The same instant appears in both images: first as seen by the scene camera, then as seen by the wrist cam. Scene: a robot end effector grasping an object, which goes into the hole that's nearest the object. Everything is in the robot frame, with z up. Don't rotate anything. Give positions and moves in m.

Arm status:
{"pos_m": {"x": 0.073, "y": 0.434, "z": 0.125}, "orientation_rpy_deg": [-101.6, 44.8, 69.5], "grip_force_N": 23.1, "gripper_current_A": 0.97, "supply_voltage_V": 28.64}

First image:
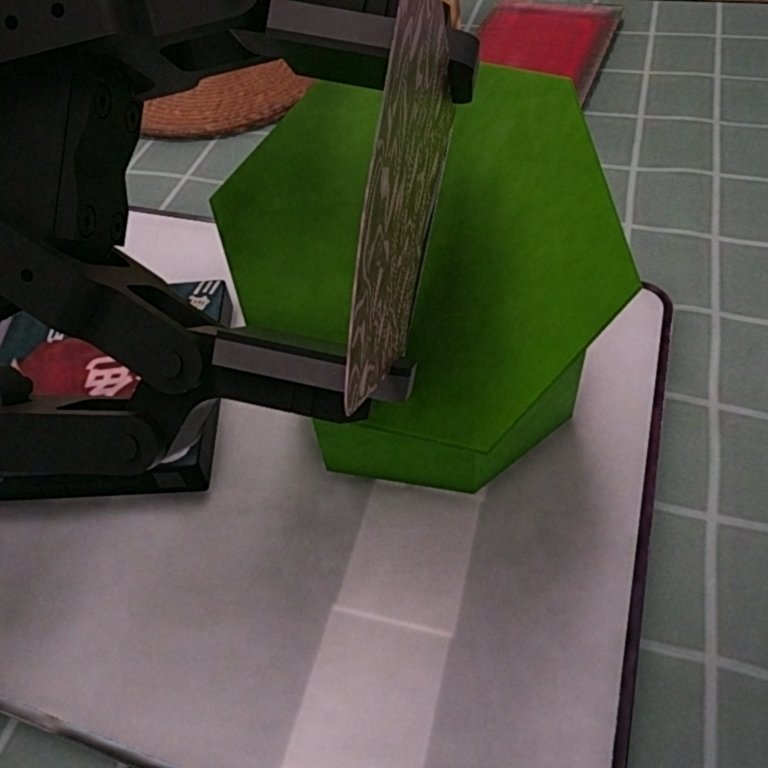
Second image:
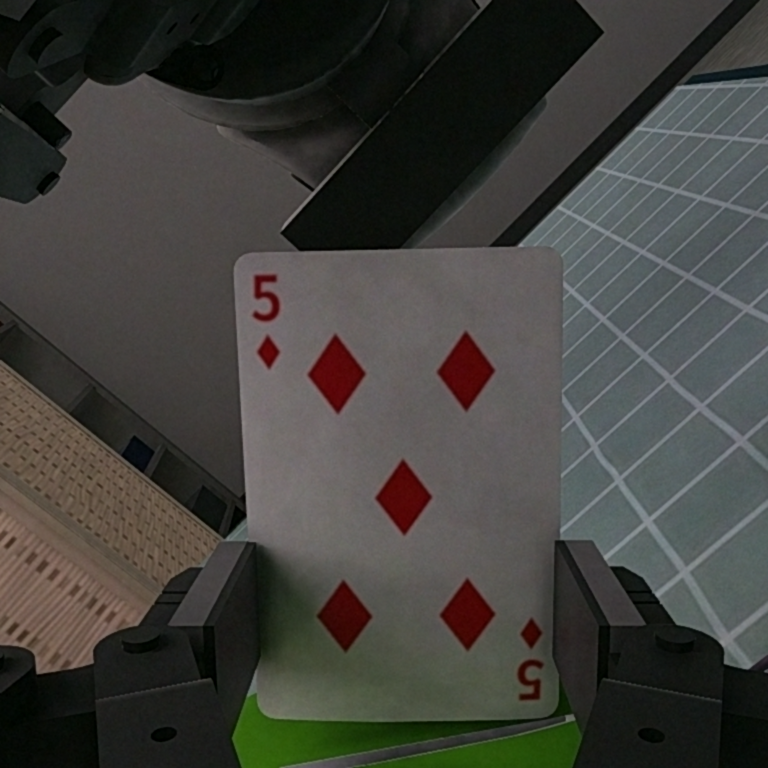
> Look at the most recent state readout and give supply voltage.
28.64 V
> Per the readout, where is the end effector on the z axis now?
0.125 m
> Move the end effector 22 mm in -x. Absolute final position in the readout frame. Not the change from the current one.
{"x": 0.051, "y": 0.434, "z": 0.125}
